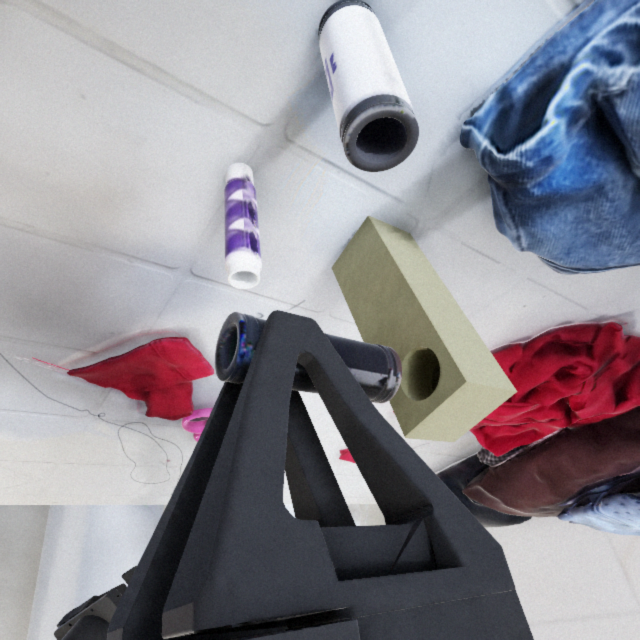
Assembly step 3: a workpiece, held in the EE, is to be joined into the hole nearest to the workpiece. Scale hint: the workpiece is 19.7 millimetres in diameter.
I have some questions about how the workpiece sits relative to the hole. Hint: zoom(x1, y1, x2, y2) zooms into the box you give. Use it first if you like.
zoom(200, 220, 560, 580)
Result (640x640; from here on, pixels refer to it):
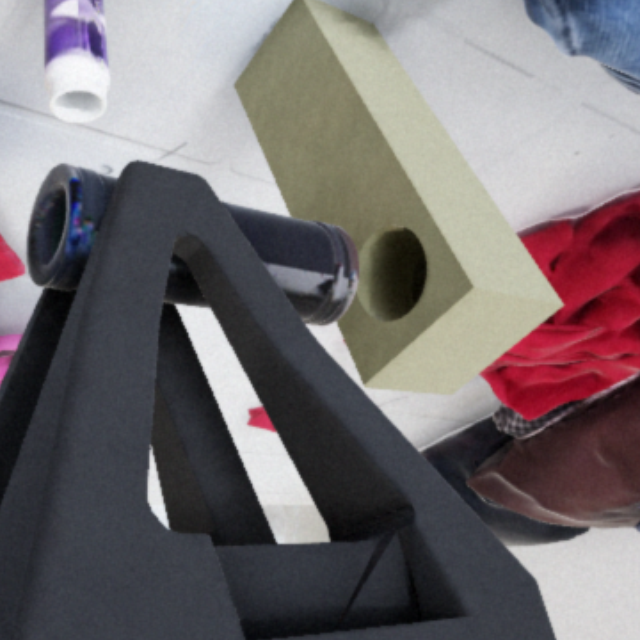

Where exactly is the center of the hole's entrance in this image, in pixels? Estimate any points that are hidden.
(389, 272)

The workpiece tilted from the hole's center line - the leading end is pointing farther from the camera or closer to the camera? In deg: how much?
Closer, 1 deg

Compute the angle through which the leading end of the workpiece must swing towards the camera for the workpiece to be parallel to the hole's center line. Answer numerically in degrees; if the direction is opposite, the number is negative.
-1

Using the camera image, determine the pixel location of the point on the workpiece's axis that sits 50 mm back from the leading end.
(89, 231)

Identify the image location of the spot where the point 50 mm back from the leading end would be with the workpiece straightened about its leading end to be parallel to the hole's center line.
(92, 232)

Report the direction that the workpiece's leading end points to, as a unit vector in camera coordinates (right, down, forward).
[0.83, 0.20, 0.51]

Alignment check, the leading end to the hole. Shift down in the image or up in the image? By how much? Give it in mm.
Up, 3 mm

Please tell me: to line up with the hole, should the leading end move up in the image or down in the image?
Up

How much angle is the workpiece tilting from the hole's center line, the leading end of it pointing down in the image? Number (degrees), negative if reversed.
0

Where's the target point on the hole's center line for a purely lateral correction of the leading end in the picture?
(315, 258)

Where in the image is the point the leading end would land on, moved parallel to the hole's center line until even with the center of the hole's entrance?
(398, 288)

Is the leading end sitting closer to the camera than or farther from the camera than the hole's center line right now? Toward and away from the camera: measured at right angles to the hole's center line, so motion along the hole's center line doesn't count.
Closer

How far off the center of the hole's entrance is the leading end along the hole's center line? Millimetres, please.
21 mm
